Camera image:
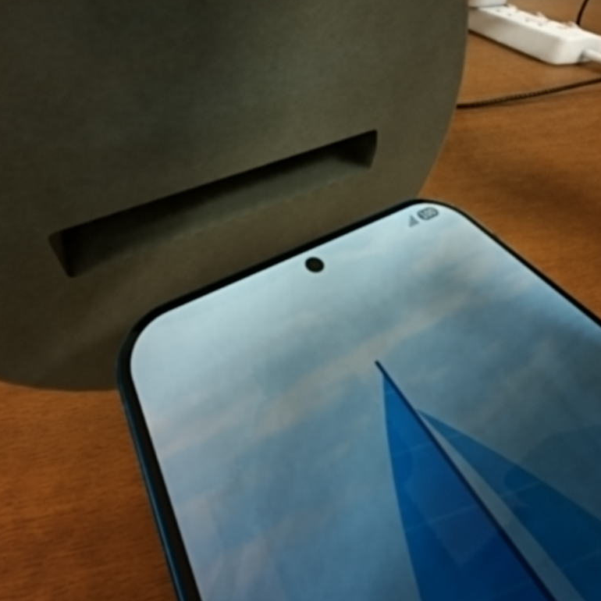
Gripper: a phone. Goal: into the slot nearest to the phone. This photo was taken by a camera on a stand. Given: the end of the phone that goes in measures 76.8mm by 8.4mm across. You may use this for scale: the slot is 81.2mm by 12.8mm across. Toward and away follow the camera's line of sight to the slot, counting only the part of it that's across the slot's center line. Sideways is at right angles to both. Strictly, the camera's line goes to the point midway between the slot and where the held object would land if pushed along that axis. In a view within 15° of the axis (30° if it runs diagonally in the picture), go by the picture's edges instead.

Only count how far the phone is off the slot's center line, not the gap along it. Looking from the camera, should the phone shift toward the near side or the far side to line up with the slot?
Near side
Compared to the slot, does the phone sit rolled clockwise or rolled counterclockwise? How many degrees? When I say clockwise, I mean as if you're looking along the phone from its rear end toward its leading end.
1 deg clockwise
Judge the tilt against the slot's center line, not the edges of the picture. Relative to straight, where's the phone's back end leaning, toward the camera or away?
It's leaning away from the camera.
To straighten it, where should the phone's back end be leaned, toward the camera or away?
It should be leaned toward the camera.
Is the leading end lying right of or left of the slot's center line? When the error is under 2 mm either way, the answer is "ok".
ok
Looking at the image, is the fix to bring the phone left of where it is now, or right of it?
The fix is to bring it left.
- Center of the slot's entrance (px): (241, 195)
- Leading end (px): (299, 253)
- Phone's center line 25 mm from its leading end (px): (379, 360)
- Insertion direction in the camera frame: [-0.47, -0.56, 0.68]
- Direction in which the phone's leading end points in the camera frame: [-0.46, -0.65, 0.60]
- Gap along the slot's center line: 20.4 mm
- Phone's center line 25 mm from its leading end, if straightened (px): (384, 352)
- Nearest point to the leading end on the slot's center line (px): (286, 249)
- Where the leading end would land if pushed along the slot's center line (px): (253, 200)
